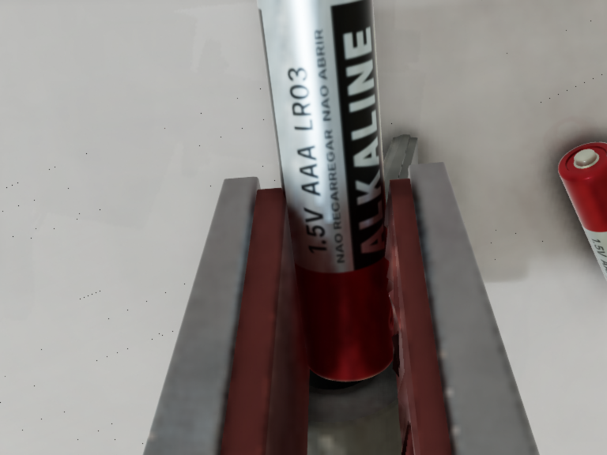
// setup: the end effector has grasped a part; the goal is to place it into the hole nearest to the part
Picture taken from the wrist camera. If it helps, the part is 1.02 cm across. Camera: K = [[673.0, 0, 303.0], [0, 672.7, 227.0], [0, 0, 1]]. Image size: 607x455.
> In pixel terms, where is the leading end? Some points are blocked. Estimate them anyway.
(350, 363)

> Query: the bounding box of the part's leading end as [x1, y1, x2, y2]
[306, 337, 395, 391]

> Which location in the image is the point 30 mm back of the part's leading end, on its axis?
(324, 103)

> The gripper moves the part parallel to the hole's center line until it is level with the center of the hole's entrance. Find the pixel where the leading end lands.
(352, 381)

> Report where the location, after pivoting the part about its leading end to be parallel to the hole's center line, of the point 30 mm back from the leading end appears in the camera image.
(325, 125)

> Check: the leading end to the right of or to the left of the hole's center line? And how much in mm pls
right, 2 mm

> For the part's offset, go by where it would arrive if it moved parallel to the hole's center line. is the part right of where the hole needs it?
yes

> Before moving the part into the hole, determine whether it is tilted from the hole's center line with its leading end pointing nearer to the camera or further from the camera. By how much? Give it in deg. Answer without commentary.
nearer, 10.4 degrees

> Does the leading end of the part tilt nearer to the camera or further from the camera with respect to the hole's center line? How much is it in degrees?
nearer, 10.4 degrees

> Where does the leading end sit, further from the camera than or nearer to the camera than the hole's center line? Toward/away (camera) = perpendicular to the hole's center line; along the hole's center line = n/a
nearer

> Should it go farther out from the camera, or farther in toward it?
Farther out from the camera, 5 mm.
